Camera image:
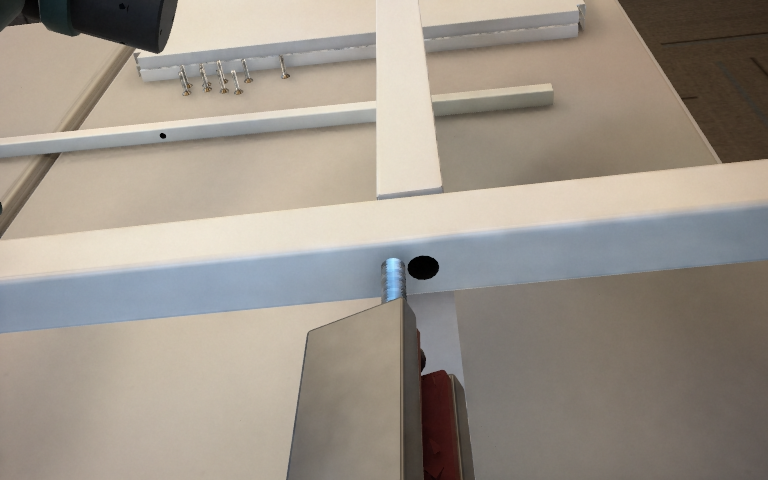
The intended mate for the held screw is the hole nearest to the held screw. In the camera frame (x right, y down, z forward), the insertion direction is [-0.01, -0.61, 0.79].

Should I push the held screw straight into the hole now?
No. Shift the held screw 6 mm right and 2 mm farther from the camera. Then guide it straight in.
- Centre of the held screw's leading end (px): (393, 265)
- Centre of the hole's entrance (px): (423, 267)
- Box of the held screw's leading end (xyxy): [381, 256, 405, 274]
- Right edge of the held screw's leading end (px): (405, 264)
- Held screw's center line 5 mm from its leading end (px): (393, 282)
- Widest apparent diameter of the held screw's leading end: 24 px
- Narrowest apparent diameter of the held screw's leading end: 18 px
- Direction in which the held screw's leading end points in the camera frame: [-0.01, -0.62, 0.79]
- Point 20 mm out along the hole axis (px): (429, 339)
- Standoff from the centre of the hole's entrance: 2 mm
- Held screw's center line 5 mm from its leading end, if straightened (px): (393, 282)
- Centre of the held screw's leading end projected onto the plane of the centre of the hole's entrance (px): (393, 260)
